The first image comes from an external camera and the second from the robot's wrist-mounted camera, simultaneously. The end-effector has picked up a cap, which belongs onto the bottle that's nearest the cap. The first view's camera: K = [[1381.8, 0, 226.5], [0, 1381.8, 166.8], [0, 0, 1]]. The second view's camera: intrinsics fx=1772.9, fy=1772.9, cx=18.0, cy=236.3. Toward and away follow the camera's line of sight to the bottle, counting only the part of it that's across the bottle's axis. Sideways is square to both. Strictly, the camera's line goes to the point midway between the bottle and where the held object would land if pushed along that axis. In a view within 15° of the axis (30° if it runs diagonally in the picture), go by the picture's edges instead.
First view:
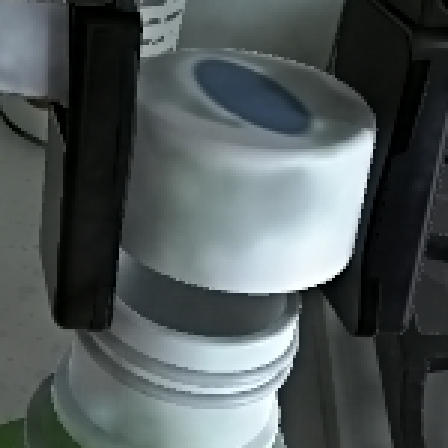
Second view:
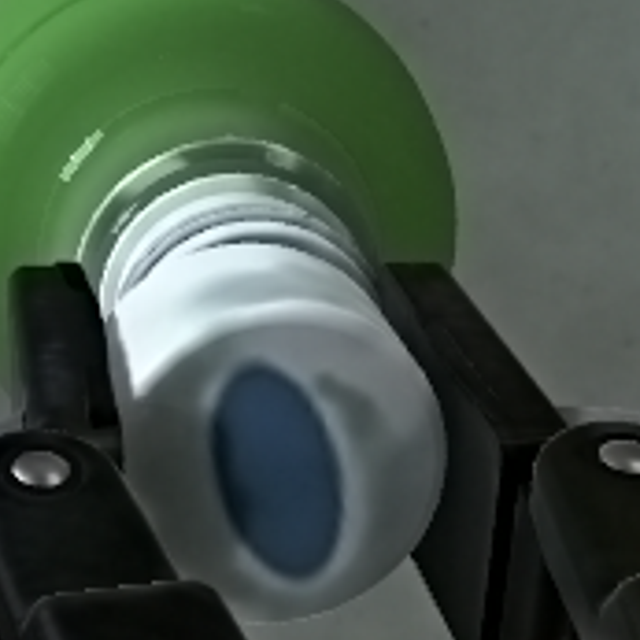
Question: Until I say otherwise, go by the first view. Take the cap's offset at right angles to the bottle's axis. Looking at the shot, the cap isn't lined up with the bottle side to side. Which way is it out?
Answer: Right
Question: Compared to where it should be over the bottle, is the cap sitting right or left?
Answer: right
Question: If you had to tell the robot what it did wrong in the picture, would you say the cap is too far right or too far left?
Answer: I'd say it's too far right.
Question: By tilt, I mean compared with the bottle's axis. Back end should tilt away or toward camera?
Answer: toward
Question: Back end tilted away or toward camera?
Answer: away
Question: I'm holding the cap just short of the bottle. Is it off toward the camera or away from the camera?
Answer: It's off away from the camera.
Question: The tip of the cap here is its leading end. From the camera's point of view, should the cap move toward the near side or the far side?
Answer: Toward the near side.
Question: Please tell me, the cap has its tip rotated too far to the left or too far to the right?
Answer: Too far to the right.
